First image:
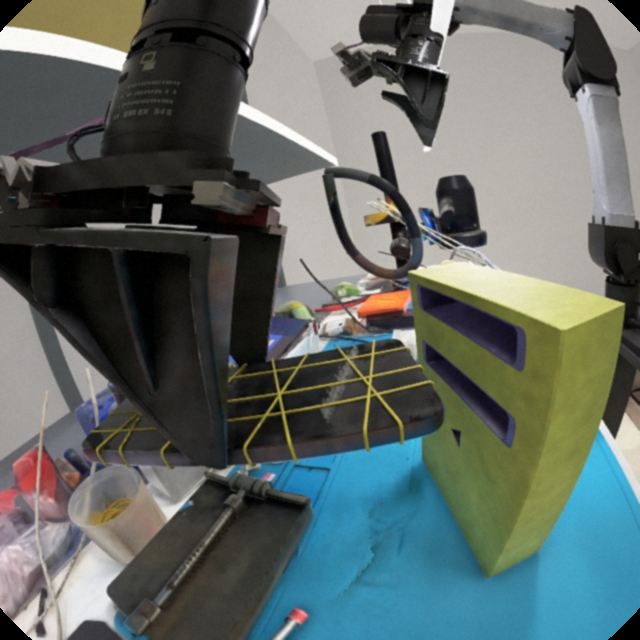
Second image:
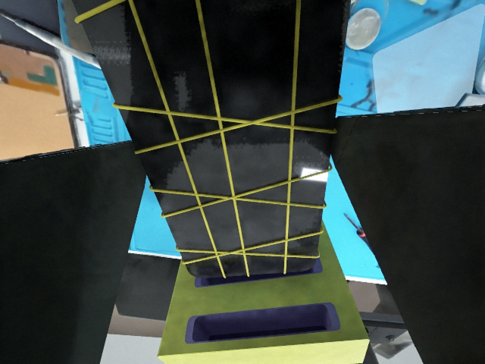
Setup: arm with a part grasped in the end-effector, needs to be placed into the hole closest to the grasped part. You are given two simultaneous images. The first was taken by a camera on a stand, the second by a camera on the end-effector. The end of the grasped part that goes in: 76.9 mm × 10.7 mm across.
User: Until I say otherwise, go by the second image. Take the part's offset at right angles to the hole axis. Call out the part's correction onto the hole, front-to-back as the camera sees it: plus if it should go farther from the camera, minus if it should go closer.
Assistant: +11.2 mm
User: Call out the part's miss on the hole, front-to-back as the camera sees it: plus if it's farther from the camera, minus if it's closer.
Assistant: -11.2 mm
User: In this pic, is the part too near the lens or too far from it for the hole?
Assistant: Too near
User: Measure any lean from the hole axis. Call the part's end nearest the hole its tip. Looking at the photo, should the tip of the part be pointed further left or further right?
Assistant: It should be pointed further right.
